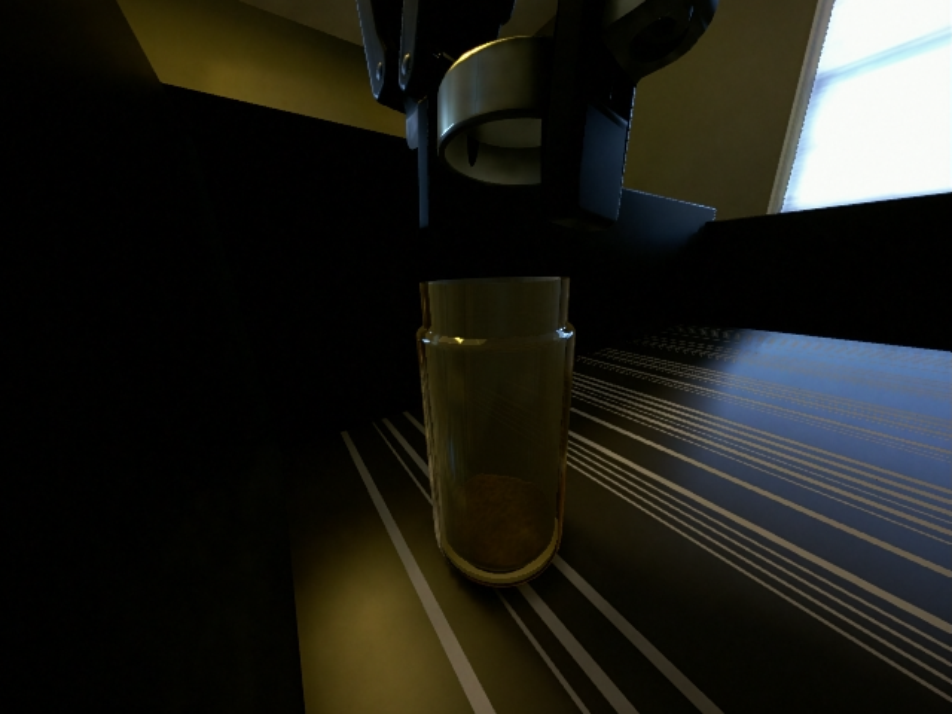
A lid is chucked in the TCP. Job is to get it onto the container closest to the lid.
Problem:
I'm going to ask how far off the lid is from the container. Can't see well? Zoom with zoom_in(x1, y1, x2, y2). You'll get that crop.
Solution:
zoom_in(330, 50, 760, 480)
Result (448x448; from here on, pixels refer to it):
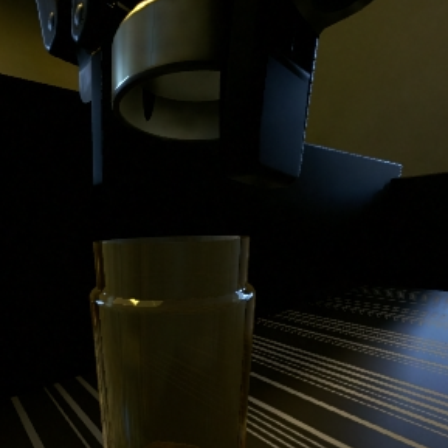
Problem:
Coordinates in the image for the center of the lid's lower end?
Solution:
(196, 115)
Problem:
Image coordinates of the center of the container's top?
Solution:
(171, 282)
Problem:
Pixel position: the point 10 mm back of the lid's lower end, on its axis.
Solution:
(199, 70)
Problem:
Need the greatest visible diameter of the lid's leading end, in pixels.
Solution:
177 px
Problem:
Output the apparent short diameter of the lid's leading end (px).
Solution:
79 px
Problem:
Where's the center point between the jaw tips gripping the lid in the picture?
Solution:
(176, 198)
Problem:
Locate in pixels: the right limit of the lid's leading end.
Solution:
(284, 114)
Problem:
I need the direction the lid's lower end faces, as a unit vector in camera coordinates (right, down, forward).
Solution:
[-0.04, 0.97, 0.23]
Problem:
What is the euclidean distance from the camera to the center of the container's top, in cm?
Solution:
8.1 cm
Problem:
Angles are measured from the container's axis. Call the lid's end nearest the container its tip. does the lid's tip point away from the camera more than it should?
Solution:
no
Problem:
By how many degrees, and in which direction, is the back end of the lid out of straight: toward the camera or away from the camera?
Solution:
4°, away from the camera
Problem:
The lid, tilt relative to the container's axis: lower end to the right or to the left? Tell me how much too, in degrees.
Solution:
Left, 4 degrees
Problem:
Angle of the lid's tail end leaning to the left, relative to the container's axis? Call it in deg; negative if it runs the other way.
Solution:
-4
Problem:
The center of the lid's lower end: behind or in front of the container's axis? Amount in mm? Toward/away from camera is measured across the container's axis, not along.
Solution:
Behind, 12.1 mm
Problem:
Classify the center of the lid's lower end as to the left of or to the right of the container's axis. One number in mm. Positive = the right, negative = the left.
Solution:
+6.9
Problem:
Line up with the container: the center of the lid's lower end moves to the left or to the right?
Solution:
Left
